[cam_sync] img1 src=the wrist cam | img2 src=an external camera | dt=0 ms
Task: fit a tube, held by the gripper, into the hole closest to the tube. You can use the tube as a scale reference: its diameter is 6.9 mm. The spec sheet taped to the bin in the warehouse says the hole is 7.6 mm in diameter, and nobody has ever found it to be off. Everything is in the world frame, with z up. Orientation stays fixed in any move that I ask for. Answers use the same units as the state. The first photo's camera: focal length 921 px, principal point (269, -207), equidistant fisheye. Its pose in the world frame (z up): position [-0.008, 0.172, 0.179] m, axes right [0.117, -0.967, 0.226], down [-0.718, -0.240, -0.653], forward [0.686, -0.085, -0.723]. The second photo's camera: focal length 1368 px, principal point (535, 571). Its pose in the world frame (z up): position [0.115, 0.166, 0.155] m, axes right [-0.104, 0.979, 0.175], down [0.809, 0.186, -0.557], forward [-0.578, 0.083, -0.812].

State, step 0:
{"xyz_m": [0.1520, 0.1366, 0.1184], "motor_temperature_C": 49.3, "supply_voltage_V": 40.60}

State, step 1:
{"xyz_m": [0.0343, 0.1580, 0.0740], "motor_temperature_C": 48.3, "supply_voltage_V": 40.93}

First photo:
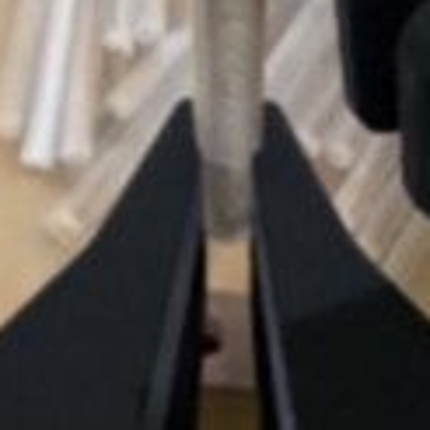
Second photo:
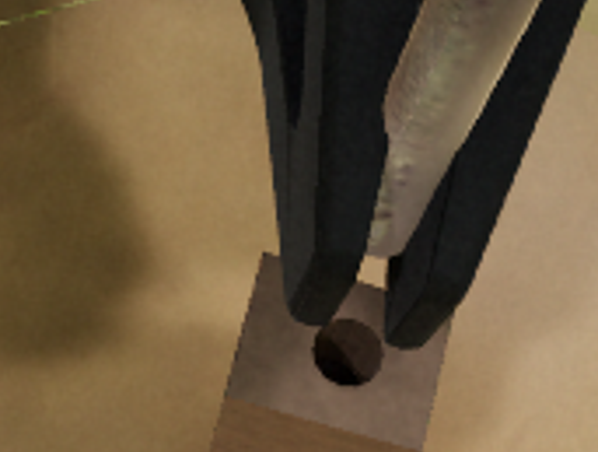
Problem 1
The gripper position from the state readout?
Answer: [0.0343, 0.1580, 0.0740]

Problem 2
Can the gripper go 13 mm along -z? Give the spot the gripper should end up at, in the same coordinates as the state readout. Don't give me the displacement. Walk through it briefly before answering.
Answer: Now at [0.0343, 0.1580, 0.0740]
Move by [0.0000, 0.0000, -0.0130]
x: 0.0343 + 0.0000 = 0.0343
y: 0.1580 + 0.0000 = 0.1580
z: 0.0740 - 0.0130 = 0.0610
Answer: [0.0343, 0.1580, 0.0610]

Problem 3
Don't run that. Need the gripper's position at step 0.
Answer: [0.1520, 0.1366, 0.1184]

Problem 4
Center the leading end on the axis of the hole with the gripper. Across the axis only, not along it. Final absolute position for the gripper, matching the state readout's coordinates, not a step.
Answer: [0.0358, 0.1608, 0.0728]
